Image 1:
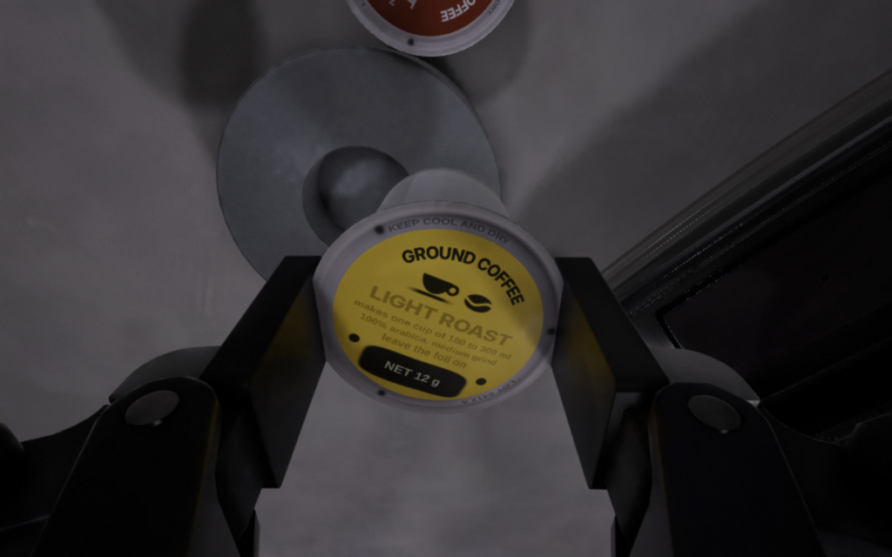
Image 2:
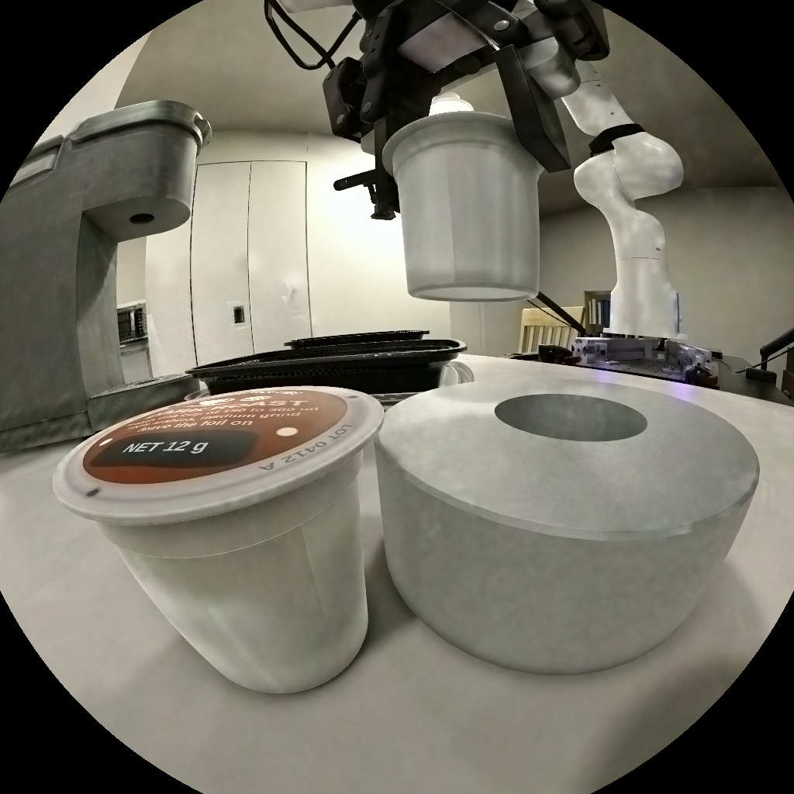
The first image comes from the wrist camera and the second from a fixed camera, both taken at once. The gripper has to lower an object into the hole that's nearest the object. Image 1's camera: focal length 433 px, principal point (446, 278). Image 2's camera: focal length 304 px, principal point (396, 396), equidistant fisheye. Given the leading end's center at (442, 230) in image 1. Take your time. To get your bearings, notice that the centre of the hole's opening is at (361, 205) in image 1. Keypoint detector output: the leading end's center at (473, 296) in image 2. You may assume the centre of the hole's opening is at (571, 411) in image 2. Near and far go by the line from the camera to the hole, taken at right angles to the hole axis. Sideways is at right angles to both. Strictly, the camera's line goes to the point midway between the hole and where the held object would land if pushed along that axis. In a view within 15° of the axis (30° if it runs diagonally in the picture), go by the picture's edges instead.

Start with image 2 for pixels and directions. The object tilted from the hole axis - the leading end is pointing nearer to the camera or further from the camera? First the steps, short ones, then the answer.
If it were straight, the object would be seen about 95° from end-on
It's seen about 97° from end-on
Its tail end leans 97 - 95 = 2° further from the camera, so its leading end points nearer to the camera
Final answer: Nearer
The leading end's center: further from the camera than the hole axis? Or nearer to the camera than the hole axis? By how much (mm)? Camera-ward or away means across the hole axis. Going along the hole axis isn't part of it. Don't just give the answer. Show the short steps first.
Image 2: leading end at (473, 296), hole at (571, 411)
Image 1: leading end at (442, 230), hole at (361, 205)
Let g be the gap along the axis, d the offset away from image 2's camera, and s the offset to the right in image 2
s ≈ -26.8 mm
In image 2 it looks 30.1 mm out along the axis: 0.96 g + 0.26 d + 0.05 s = 30.1
In image 1 it looks 23.0 mm across the axis (right is positive): 0.83 d - 0.55 s = 23.0
Solving: g = 30.1 mm, d = 10.0 mm
Final answer: Further, 10.0 mm
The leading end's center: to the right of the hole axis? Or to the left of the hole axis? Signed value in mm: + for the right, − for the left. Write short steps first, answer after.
Leading end at (473, 296), hole at (571, 411)
Gap along the axis ≈ 29.8 mm
Pushed straight in, it lands at (476, 398)
Its miss has a component of 96.3 px to the left
Scale that way ≈ 3.59 px/mm
Offset = 96.3 / 3.59 = 26.8 mm
Final answer: -26.8
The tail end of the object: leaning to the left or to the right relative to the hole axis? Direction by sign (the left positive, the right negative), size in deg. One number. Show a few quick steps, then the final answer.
Leading end at (473, 296)
30 mm back along its center line: (468, 199)
If it were straight, that would be at (464, 198)
The difference has a component of 3.4 px to the right
At about 3.34 px/mm, that's 3.4 / 3.34 = 1.0 mm
Its tail end leans asin(1.0 / 30) = 2° that way, so its leading end points to the left
Final answer: -2
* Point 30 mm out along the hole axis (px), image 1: (343, 239)
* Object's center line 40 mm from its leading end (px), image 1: (438, 310)
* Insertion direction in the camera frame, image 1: [0.00, -0.47, 0.89]
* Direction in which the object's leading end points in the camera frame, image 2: [0.01, 0.98, 0.21]
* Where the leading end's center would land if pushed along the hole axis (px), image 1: (443, 198)
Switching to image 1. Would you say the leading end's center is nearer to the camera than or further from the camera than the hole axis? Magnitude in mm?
Nearer, 11.1 mm
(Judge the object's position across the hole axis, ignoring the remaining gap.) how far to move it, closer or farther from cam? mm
farther, 11.1 mm
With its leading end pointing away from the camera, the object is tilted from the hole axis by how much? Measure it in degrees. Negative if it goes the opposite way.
-3
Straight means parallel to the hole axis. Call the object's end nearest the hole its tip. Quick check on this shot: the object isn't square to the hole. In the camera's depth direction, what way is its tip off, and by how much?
Toward the camera, 3°
